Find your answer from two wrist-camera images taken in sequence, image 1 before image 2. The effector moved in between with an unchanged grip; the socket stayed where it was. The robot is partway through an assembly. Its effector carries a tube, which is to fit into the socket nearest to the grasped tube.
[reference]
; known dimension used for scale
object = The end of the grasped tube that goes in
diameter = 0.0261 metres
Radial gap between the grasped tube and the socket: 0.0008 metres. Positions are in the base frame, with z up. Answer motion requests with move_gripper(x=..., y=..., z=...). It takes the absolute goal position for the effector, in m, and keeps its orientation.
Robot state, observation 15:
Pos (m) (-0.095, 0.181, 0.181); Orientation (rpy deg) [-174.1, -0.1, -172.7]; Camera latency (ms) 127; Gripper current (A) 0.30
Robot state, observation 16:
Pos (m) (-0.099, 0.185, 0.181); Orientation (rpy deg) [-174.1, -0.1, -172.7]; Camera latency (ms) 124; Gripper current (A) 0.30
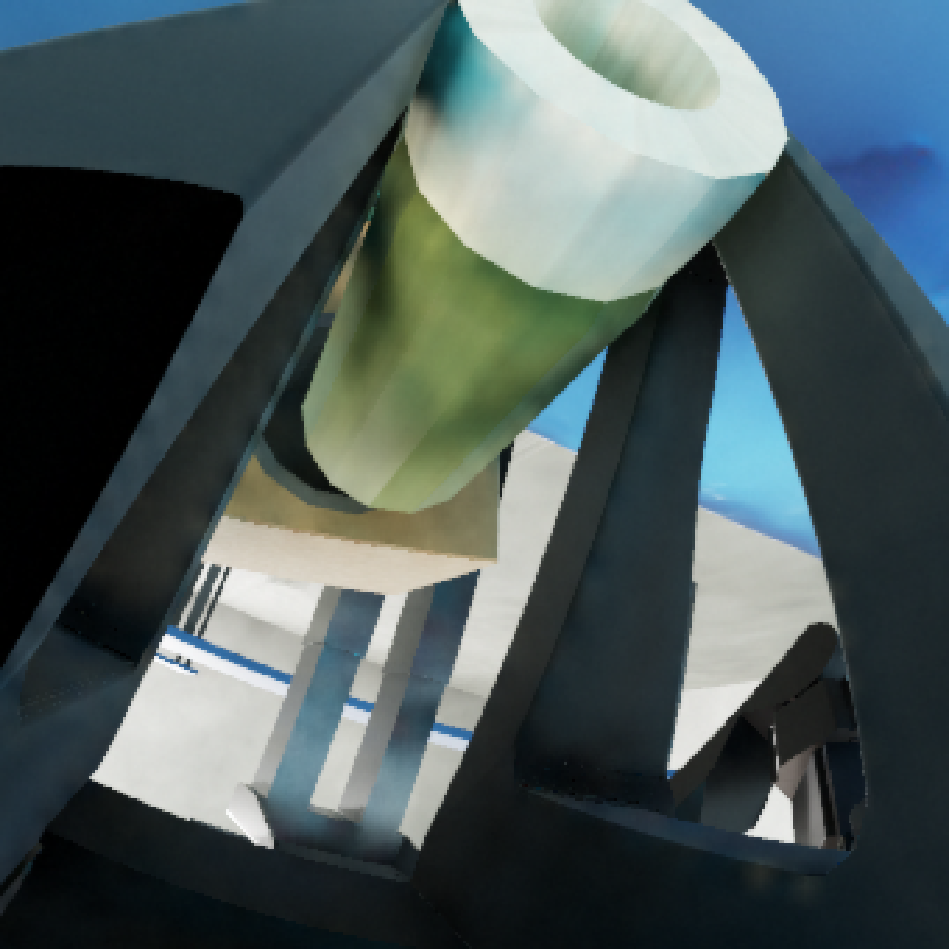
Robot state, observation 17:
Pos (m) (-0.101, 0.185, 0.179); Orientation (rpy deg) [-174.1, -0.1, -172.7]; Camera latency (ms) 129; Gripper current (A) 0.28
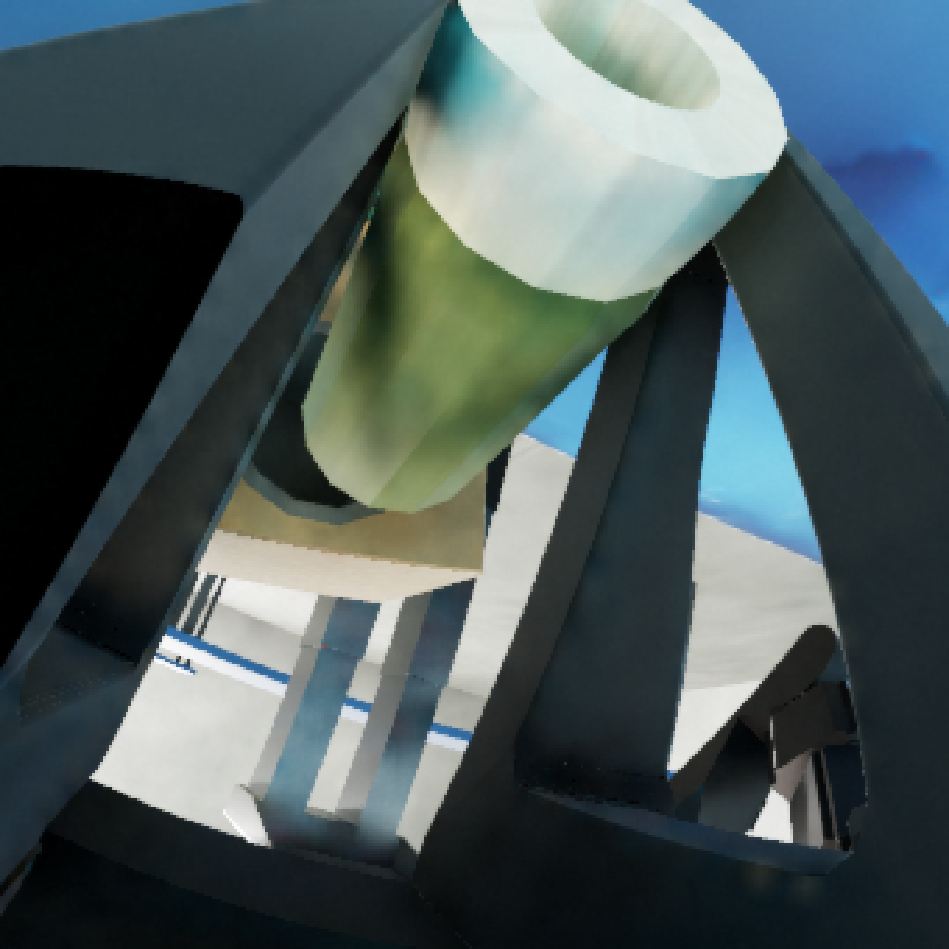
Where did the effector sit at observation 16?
(-0.099, 0.185, 0.181)
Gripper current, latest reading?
0.28 A
